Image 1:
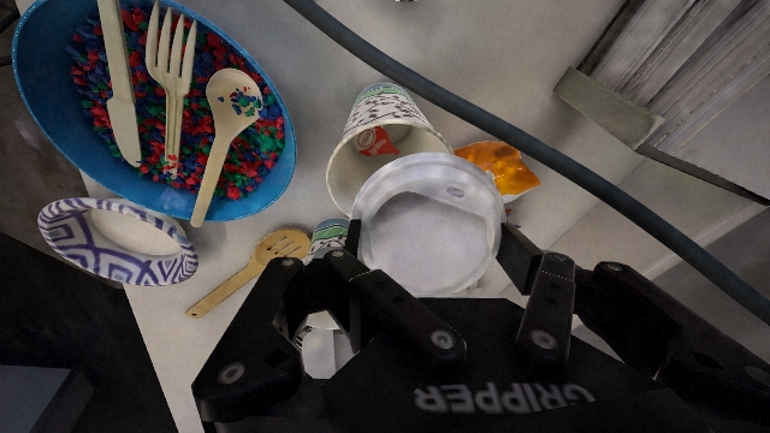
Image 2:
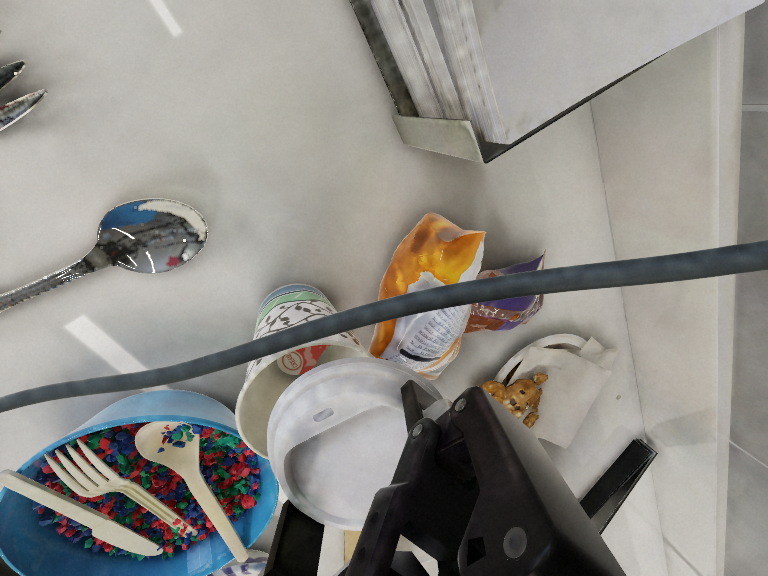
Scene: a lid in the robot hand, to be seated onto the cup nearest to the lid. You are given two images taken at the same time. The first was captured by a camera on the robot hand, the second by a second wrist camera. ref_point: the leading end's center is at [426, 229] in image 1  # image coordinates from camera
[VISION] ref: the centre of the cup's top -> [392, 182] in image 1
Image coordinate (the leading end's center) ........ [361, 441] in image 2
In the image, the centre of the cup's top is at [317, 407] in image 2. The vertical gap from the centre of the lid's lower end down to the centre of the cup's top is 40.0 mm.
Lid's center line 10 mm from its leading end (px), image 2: [360, 455]
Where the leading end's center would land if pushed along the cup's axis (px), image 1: [417, 188]

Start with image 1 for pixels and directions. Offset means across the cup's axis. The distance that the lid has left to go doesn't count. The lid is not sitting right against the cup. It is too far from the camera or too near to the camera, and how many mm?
Too far from the camera, by 9 mm.

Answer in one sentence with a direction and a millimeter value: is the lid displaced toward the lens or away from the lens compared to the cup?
It is displaced 9 mm away from the lens.
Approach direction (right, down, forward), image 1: [-0.06, -0.68, 0.73]
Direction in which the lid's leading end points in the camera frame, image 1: [0.03, -0.42, 0.91]

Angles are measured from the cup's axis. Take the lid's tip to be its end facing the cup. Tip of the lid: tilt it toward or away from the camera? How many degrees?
Toward, 18°
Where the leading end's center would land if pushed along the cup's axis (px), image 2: [343, 389]
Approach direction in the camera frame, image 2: [-0.32, -0.41, 0.86]
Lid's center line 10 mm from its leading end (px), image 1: [428, 237]
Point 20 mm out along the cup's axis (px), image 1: [395, 201]

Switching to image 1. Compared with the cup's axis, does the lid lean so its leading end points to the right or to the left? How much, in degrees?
1° right

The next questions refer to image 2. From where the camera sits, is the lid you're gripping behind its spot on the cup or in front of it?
In front

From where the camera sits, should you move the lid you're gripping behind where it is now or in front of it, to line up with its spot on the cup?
Behind

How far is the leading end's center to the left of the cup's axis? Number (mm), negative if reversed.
-17

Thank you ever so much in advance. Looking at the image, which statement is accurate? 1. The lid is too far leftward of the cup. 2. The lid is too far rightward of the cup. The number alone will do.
2
